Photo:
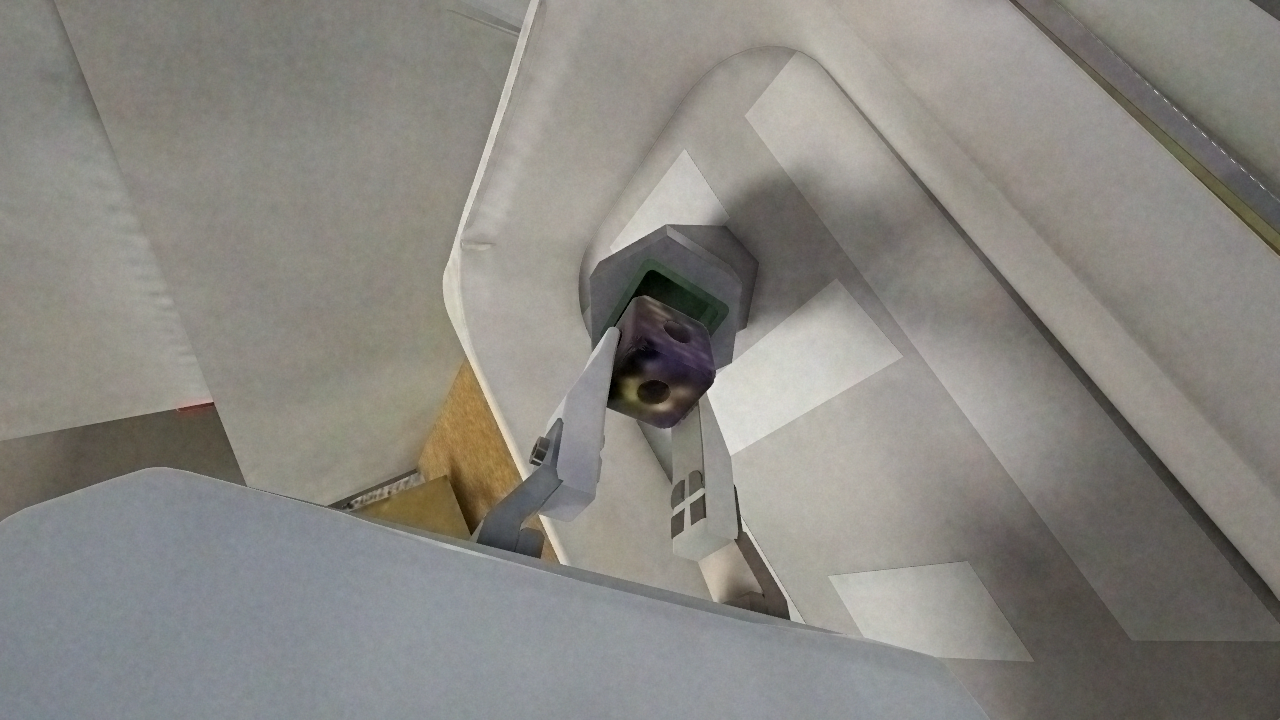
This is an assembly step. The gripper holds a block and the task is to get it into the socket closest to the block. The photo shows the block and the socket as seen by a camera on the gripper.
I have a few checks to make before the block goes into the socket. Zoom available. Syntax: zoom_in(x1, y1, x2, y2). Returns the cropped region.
zoom_in(500, 180, 750, 430)
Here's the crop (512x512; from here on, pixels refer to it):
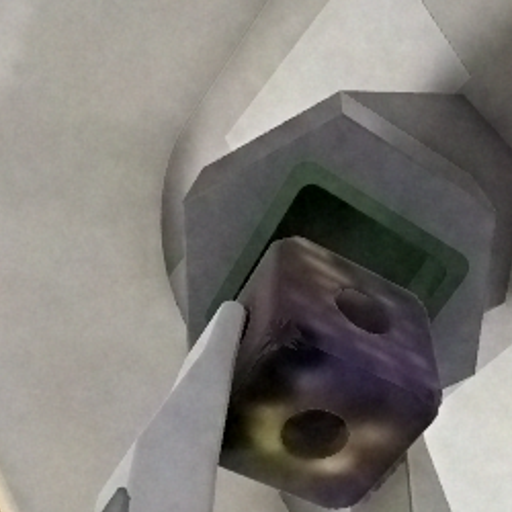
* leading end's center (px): (314, 321)
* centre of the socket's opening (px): (334, 293)
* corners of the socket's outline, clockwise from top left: (306, 177), (452, 267), (358, 395), (220, 318)
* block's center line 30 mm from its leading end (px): (315, 418)
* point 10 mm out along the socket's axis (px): (334, 310)
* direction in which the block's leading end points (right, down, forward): [0.02, -0.63, 0.78]
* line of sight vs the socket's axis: 21°
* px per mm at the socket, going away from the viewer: 4.1
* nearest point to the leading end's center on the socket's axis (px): (335, 322)
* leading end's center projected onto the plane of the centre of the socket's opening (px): (315, 292)
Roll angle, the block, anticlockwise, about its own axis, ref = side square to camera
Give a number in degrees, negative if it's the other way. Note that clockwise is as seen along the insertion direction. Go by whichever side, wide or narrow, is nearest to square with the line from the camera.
-31
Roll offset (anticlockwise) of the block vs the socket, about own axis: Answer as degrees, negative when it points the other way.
+1
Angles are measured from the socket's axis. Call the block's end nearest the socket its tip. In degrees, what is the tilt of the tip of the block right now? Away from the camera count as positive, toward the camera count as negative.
-13°
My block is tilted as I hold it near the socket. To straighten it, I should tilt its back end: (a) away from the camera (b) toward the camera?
b
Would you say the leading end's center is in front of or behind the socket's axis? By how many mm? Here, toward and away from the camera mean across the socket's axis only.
0 mm
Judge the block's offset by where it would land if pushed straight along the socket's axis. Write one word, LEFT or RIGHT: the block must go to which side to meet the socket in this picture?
RIGHT
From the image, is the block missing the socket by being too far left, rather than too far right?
Yes
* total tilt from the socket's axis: 13°
